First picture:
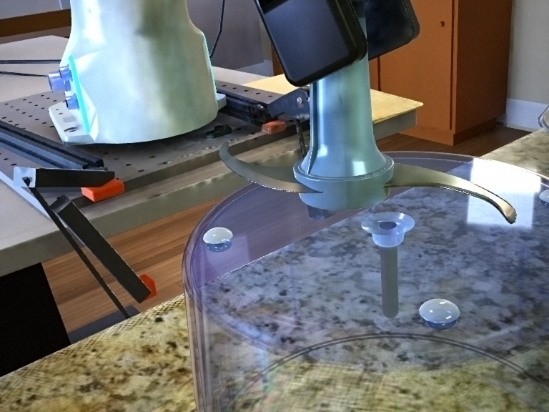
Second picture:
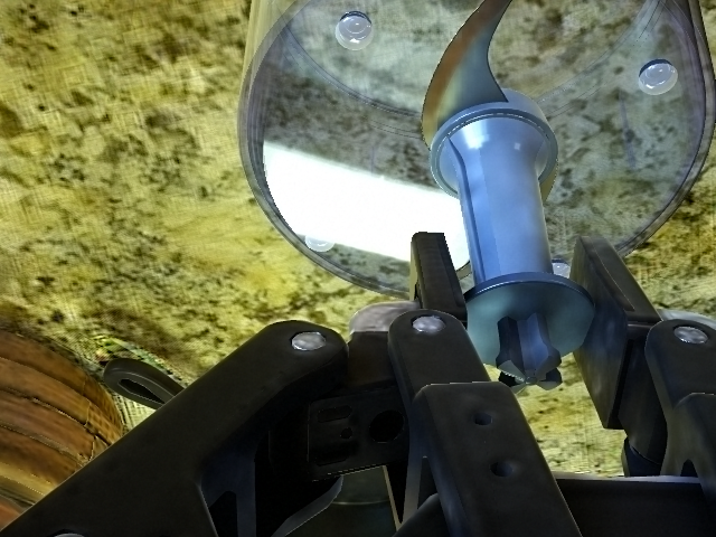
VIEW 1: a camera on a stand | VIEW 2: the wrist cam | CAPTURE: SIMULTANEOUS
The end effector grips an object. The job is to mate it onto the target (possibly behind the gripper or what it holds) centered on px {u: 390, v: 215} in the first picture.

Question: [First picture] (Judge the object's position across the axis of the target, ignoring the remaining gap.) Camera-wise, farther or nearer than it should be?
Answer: Farther

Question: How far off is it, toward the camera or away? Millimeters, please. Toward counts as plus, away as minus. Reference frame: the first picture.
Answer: -9 mm

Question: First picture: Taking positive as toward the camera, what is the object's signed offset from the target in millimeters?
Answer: -9 mm

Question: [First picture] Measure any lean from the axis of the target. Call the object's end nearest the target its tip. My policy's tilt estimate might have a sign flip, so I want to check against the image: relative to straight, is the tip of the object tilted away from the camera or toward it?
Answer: The tip is tilted toward the camera.

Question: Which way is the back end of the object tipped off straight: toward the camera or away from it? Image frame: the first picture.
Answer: The back end is tipped away from the camera.

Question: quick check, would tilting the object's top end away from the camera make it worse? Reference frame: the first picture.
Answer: yes

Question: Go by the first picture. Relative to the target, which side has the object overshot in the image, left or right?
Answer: Left
